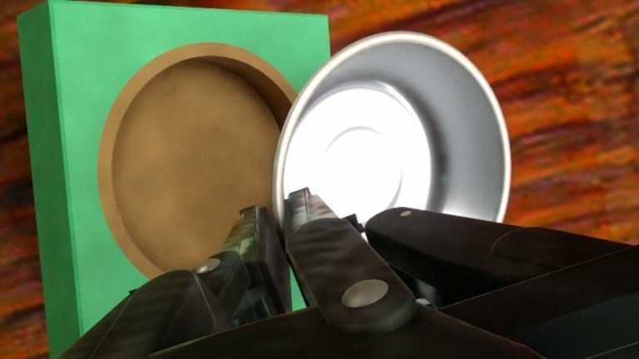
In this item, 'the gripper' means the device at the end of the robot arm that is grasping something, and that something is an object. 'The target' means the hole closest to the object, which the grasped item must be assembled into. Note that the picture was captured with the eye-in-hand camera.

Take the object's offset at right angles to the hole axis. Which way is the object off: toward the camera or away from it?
Away from the camera, 25.5 mm.
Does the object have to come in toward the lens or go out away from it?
in
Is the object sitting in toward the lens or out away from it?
out
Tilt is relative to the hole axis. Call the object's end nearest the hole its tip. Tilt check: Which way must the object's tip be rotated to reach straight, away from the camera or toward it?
The tip must be rotated 7.9° toward the camera.
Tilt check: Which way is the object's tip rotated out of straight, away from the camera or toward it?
The tip is rotated 7.9° away from the camera.
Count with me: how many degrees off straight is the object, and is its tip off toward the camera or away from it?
7.9 degrees, away from the camera.
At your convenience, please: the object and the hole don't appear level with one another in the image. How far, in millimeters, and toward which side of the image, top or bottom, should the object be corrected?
Toward the top, 0.8 mm
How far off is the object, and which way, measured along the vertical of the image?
0.8 mm toward the bottom
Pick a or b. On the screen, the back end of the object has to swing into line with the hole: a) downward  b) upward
b
